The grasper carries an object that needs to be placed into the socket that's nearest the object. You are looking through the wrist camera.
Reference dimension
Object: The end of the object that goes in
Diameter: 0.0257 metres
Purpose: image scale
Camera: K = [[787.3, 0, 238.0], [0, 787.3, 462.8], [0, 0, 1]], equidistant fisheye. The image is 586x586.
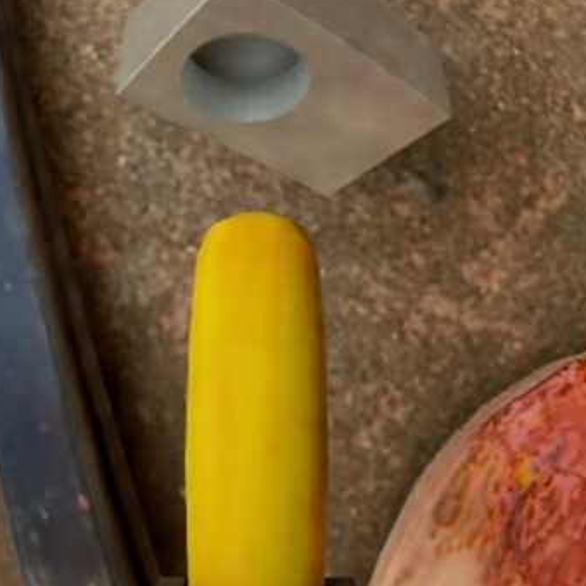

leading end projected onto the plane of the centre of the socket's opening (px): [256, 113]
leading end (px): [257, 224]
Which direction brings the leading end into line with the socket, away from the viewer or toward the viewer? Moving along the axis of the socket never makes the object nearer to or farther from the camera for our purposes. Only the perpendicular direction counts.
toward
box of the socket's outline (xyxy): [181, 32, 310, 122]
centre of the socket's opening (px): [245, 79]
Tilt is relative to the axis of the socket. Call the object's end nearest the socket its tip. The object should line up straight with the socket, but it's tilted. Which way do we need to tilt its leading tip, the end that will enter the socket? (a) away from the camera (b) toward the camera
a
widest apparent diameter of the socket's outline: 130 px
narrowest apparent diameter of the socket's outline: 89 px
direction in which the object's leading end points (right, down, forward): [0.01, -0.99, 0.14]
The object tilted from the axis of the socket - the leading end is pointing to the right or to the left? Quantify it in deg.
0°
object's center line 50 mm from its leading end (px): [257, 461]
